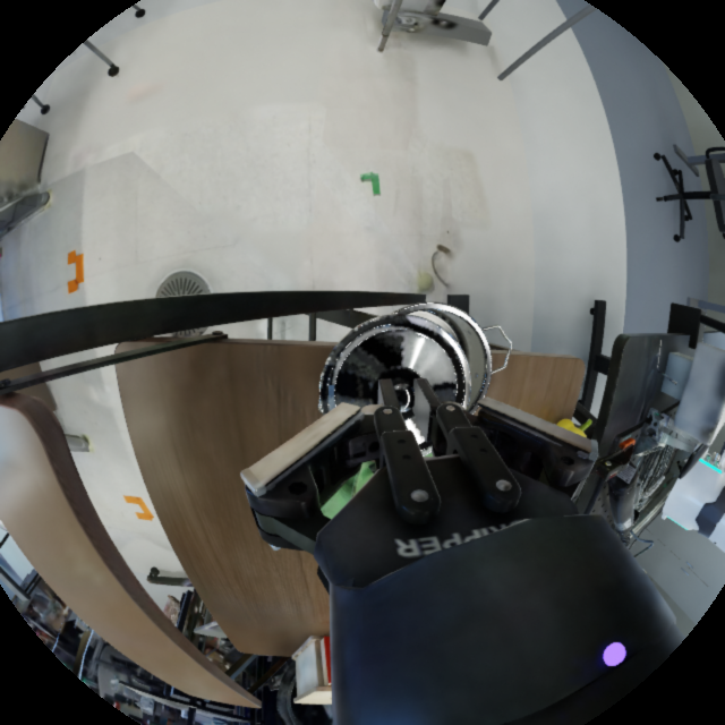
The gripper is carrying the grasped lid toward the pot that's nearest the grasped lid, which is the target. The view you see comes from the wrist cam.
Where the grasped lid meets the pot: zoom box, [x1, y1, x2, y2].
[200, 150, 600, 550]
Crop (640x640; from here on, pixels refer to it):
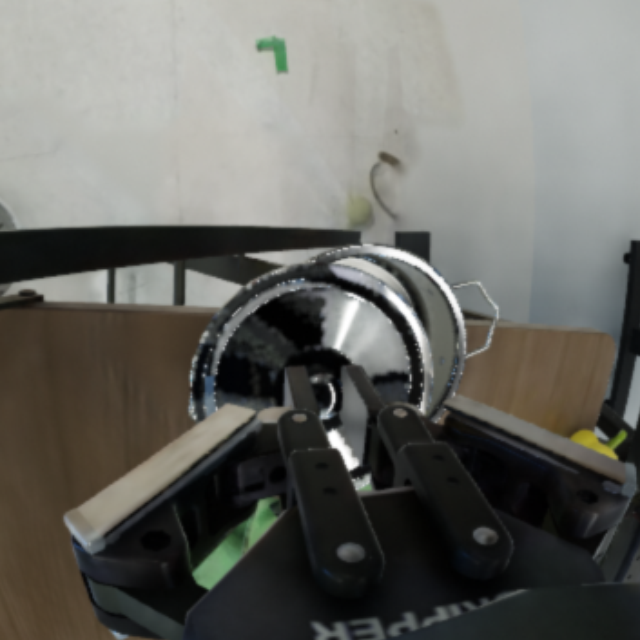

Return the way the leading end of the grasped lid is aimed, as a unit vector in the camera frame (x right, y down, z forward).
[-0.09, -0.18, 0.98]

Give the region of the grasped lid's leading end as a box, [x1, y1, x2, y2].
[208, 281, 414, 483]

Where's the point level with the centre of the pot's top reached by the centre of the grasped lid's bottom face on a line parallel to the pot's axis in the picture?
(313, 383)

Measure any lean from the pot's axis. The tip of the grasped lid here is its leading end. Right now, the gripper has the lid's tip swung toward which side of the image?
Right

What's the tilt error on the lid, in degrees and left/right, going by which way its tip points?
3° right

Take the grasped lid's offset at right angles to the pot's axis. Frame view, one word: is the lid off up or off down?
down

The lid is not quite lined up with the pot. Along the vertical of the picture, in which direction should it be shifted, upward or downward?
Upward

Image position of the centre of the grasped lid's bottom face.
(316, 388)

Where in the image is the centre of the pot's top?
(365, 365)

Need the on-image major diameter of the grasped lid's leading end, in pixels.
211 px

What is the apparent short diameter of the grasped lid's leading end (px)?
196 px

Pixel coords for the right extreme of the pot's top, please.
(466, 358)

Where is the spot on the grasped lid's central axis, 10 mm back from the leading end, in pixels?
(322, 396)

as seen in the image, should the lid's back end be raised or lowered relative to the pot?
it should be lowered.

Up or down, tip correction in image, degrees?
Up 6°

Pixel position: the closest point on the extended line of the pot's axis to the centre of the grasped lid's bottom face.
(369, 369)

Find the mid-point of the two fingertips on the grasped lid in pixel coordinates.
(321, 389)

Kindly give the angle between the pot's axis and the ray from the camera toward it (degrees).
29°
